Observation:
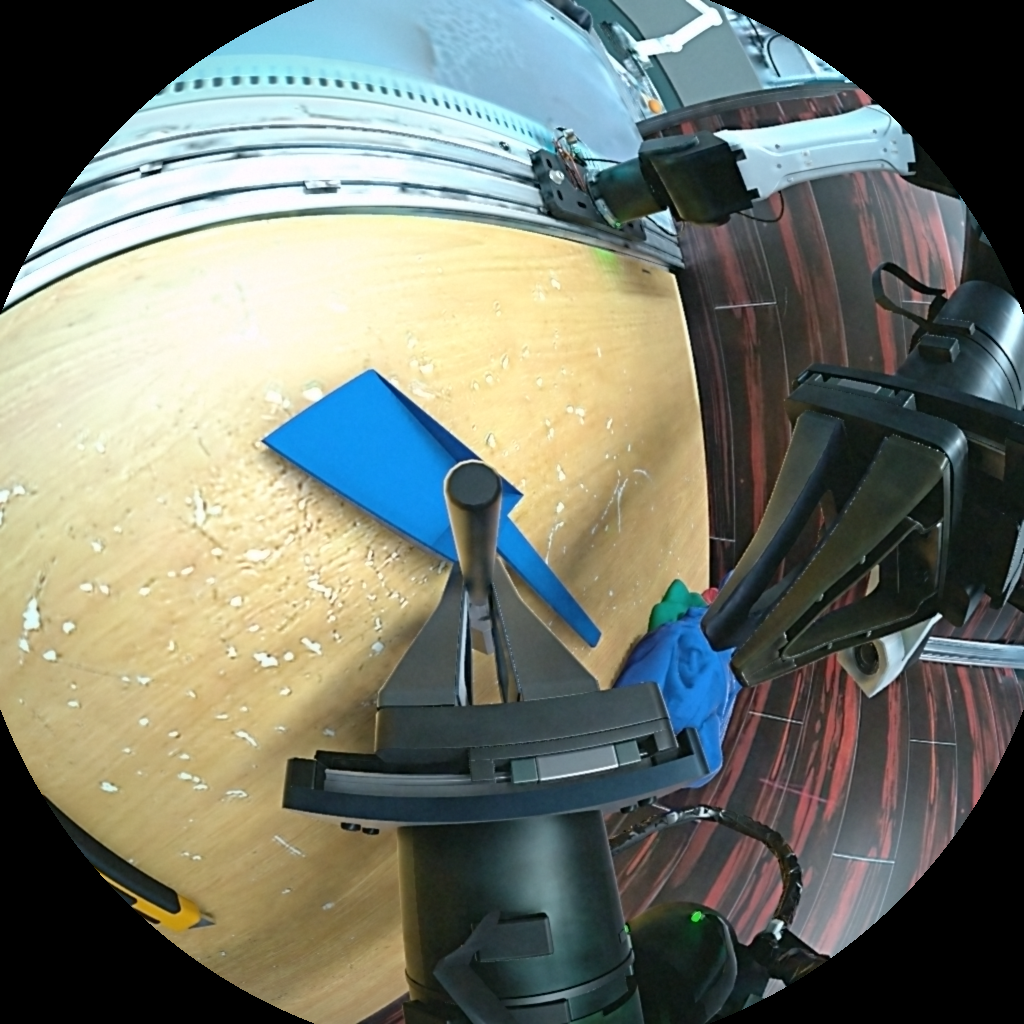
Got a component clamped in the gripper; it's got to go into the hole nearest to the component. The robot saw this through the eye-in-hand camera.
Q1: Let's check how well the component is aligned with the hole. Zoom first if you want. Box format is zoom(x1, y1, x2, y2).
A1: zoom(420, 530, 560, 670)
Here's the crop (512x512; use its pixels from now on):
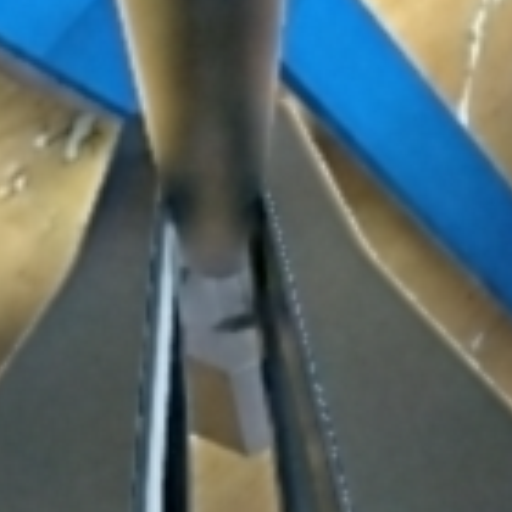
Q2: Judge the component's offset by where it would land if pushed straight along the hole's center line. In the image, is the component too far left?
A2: Yes
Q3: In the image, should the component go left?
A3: No
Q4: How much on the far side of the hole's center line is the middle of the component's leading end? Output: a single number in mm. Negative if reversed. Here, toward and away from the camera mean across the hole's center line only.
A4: 0.9
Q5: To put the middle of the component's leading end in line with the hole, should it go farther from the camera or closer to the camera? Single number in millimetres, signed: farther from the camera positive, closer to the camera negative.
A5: -0.9
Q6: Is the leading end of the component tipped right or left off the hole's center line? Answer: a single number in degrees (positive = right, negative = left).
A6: -1
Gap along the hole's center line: 9.3 mm
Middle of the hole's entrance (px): (234, 292)
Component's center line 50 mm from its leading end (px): (212, 152)
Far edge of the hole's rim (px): (226, 255)
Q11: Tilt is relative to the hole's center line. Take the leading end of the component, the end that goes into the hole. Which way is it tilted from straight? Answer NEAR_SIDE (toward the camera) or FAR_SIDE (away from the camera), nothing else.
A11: FAR_SIDE
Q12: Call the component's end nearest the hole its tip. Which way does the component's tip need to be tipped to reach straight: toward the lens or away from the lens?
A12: Toward the lens, by 37°.
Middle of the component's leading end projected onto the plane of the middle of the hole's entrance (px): (227, 288)
